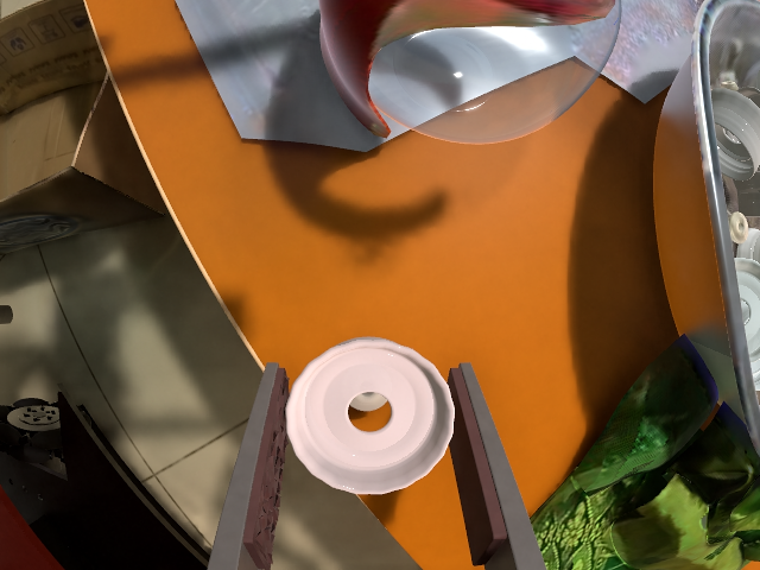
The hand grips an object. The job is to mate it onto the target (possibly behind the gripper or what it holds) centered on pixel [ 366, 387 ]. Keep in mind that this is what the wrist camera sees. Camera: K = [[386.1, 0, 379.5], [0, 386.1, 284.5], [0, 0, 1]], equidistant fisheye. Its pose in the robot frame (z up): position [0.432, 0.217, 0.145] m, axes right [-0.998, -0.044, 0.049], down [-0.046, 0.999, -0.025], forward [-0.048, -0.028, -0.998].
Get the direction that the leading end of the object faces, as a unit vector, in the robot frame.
[0.01, -0.05, -1.00]
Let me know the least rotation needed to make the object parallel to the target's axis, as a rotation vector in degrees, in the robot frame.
[3, 0, 0]
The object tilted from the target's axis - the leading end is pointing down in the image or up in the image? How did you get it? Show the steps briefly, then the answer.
Leading end at (368, 398)
20 mm back along its center line: (370, 419)
If it were straight, that would be at (369, 416)
The difference has a component of 3.2 px down in the image
At about 3.32 px/mm, that's 3.2 / 3.32 = 1.0 mm
Its back end leans asin(1.0 / 20) = 3° that way, so its leading end points up in the image
=> up
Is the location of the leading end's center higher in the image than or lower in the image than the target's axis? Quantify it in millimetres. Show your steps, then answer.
Leading end at (368, 398), target at (366, 387)
Gap along the axis ≈ 1.2 mm
Pushed straight on, it lands at (368, 397)
Its miss has a component of 9.3 px down in the image
Scale that way ≈ 2.87 px/mm
Offset = 9.3 / 2.87 = 3.2 mm
=> 3.2 mm lower
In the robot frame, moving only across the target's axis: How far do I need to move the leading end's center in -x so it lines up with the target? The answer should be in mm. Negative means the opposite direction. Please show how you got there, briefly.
Move right ≈ -0.5 mm, along [-1.00, -0.04, 0.00]
Move down in the image ≈ -3.2 mm, along [-0.04, 1.00, 0.00]
x: -0.5 × -1.0 + -3.2 × -0.04 = 0.6 mm
=> -0.6
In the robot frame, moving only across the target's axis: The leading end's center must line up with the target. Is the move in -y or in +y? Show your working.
Move right ≈ -0.5 mm, along [-1.00, -0.04, 0.00]
Move down in the image ≈ -3.2 mm, along [-0.04, 1.00, 0.00]
y: -0.5 × -0.04 + -3.2 × 1.0 = -3.2 mm
=> -y
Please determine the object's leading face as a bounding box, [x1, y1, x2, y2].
[306, 336, 430, 453]
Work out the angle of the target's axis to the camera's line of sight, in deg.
14
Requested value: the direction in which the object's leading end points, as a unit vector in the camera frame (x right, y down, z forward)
[-0.05, -0.02, 1.00]
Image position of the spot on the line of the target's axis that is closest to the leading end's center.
(366, 388)
